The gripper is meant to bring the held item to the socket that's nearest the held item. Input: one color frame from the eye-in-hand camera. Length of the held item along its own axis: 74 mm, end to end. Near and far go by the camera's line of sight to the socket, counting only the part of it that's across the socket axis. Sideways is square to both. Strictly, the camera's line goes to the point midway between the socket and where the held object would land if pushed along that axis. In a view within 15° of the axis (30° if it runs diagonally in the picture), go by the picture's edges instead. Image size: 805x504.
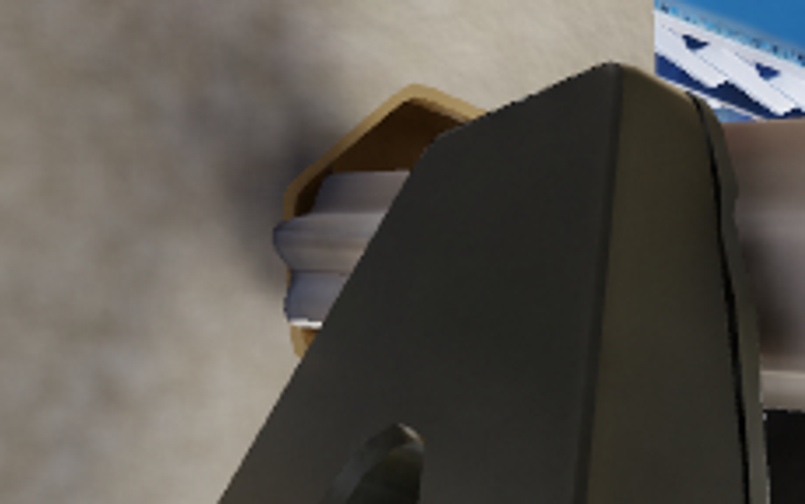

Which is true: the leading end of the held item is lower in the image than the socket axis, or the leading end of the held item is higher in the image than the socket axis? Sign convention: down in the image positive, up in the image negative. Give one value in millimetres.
2.2
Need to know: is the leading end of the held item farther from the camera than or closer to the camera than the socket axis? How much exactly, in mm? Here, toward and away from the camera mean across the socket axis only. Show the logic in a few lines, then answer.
Leading end at (341, 261), socket at (419, 244)
Gap along the axis ≈ 1.0 mm
Pushed straight in, it lands at (331, 256)
Its miss has a component of 76.1 px closer to the camera
Scale that way ≈ 17.59 px/mm
Offset = 76.1 / 17.59 = 4.3 mm
Final answer: Closer, 4.3 mm
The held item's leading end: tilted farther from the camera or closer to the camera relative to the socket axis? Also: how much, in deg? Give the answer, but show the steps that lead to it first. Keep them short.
Leading end at (341, 261)
30 mm back along its center line: (697, 265)
If it were straight, that would be at (724, 439)
The difference has a component of 82.0 px closer to the camera
At about 19.88 px/mm, that's 82.0 / 19.88 = 4.1 mm
Its rear end leans asin(4.1 / 30) = 8° that way, so its leading end points farther from the camera
Final answer: Farther, 8°
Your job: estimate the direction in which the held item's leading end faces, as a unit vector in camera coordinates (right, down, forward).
[-0.48, 0.01, 0.88]
